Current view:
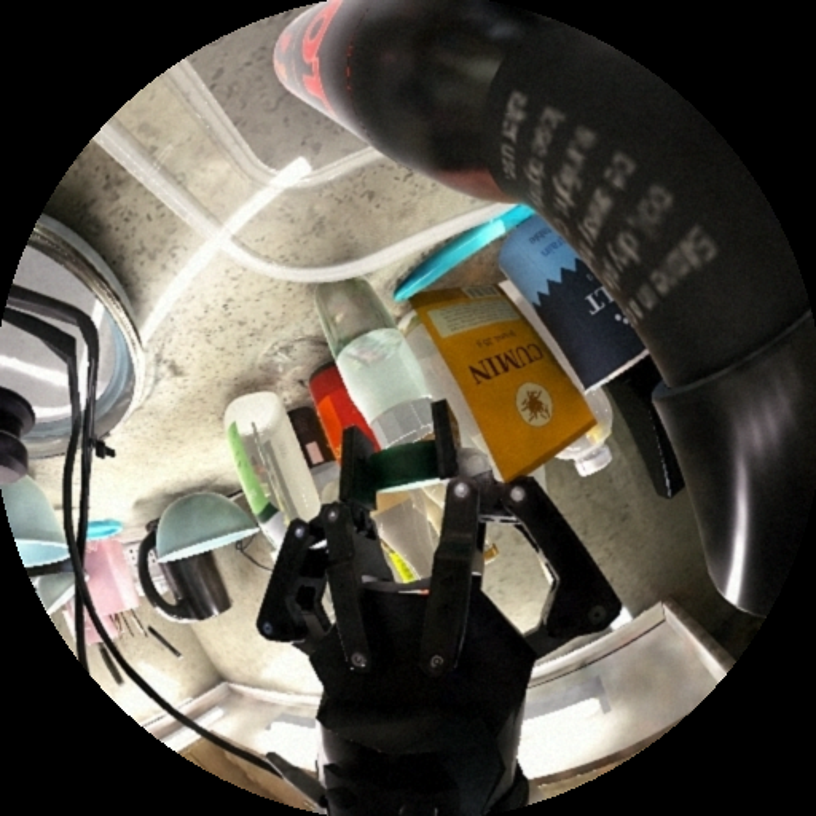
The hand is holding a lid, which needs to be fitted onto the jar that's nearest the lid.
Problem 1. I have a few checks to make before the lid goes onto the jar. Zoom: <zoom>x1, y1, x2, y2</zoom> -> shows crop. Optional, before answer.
<zoom>310, 380, 470, 540</zoom>
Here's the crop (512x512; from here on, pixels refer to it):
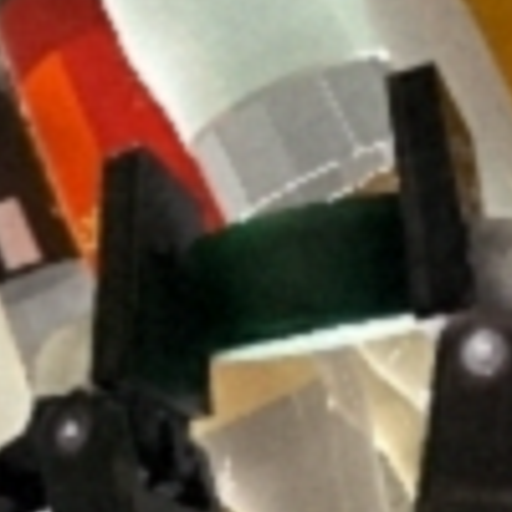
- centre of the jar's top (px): (329, 184)
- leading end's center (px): (318, 228)
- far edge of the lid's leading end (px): (328, 249)
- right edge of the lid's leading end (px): (450, 198)
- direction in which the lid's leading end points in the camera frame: [-0.20, -0.92, 0.34]
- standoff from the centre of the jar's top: 6.2 mm
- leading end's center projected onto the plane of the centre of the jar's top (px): (300, 193)
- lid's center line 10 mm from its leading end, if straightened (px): (347, 285)
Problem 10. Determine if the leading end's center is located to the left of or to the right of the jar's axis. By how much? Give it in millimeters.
left, 4.7 mm
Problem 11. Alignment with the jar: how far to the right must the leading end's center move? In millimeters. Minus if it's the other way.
4.7
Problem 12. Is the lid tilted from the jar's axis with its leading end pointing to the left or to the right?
right
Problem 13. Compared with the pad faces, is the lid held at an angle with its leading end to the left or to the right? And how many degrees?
left, 1°
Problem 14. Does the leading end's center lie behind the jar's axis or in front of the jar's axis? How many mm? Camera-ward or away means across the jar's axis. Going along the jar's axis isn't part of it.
Hard to tell from this view: probably between 10.0 mm in front and 15.0 mm behind. I'd look again from closer, or from another side.
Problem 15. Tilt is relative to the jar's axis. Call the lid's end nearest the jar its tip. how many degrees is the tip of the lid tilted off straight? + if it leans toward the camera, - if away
-6°
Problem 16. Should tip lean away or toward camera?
toward
